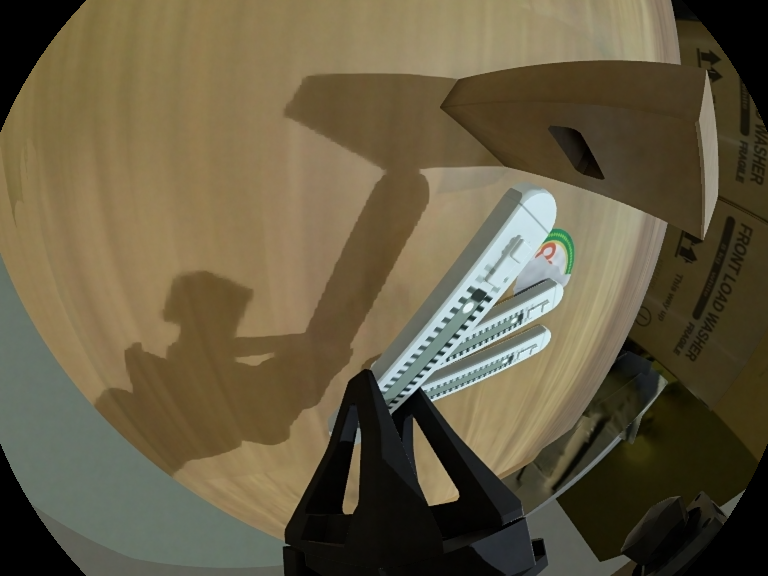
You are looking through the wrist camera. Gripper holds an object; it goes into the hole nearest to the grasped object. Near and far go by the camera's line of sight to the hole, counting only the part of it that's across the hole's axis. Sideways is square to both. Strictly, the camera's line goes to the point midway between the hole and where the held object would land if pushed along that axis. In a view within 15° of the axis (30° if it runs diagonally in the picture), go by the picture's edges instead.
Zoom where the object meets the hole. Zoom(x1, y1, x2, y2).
zoom(360, 0, 750, 390)
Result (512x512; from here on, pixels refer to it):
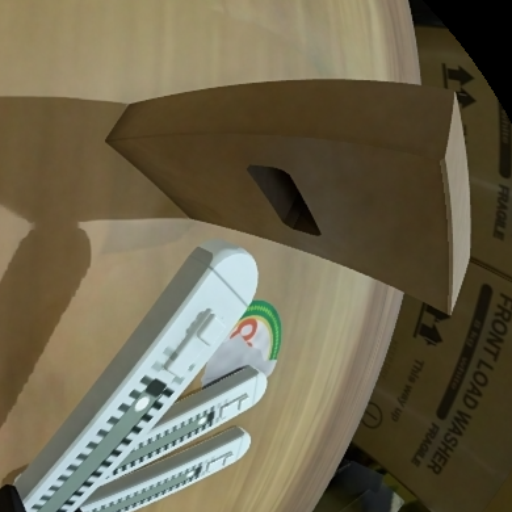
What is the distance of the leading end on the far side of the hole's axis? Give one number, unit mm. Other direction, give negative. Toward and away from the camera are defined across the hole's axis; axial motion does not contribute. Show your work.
Leading end at (241,250), hole at (286,201)
Gap along the axis ≈ 13.7 mm
Pushed straight in, it lands at (263,211)
Its miss has a component of 20.9 px farther from the camera
Scale that way ≈ 1.56 px/mm
Offset = 20.9 / 1.56 = 13.4 mm
Answer: 13.4
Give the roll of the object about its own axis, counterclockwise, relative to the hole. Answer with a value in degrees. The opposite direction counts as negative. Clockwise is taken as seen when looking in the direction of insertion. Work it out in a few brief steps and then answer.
Across its leading end, its midline runs from (229,244) to (254,256)
Matched to the hole, that would run from (229,244) to (255,256)
So it's rolled about 1° counterclockwise
Answer: 1
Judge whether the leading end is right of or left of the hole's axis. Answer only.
Left
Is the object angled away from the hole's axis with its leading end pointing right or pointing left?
Right
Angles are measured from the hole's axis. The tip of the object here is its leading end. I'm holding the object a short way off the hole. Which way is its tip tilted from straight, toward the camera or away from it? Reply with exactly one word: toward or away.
toward
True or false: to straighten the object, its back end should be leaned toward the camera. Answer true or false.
true
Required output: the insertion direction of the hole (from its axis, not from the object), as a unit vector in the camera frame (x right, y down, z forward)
[0.51, -0.82, -0.28]
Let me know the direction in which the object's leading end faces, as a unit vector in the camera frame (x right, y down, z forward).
[0.54, -0.76, -0.36]
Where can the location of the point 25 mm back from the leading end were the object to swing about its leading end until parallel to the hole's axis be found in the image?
(195,325)
